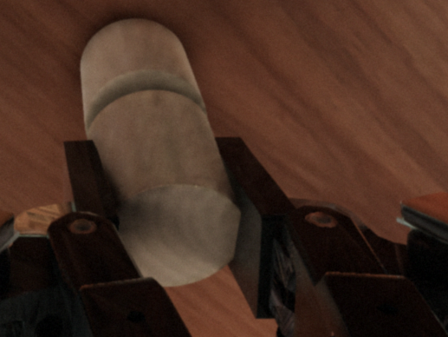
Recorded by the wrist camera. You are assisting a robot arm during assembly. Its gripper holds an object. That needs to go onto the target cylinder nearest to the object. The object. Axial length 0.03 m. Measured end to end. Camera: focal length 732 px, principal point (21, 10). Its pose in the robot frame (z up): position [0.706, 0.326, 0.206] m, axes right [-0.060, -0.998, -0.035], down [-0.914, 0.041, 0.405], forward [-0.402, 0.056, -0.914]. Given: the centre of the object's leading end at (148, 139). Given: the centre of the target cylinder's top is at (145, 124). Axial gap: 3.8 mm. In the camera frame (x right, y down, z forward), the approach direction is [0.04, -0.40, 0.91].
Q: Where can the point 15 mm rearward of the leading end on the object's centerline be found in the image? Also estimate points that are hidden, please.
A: (160, 184)
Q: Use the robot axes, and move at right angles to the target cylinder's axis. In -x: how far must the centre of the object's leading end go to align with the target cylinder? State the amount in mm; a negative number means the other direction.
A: -1.6
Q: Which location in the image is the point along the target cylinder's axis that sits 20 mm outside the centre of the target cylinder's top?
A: (157, 176)
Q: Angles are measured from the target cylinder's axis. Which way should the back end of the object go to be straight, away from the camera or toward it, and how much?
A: Toward the camera, 6 degrees.
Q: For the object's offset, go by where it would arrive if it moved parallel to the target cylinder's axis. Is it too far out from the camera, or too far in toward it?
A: Too far out from the camera, 1.6 mm.
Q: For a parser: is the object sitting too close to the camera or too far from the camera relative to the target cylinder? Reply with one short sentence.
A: It is too far from the camera.
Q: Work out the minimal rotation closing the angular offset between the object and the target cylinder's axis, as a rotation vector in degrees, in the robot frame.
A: [-3, 6, 0]
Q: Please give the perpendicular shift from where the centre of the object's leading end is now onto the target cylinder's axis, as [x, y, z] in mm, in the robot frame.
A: [1.6, 0.1, 0.0]
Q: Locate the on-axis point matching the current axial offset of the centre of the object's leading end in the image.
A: (147, 133)
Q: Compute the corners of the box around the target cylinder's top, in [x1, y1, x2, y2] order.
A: [84, 70, 207, 175]
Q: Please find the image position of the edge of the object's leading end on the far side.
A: (157, 183)
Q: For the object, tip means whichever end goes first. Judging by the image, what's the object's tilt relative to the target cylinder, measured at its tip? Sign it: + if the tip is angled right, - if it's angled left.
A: -2°
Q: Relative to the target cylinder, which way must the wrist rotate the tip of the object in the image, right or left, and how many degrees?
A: Right, 2 degrees
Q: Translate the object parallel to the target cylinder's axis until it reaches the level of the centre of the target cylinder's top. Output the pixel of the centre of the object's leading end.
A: (146, 130)
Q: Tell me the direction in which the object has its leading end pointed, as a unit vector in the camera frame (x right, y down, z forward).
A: [-0.02, -0.49, 0.87]
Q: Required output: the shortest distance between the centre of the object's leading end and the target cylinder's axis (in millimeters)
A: 1.6
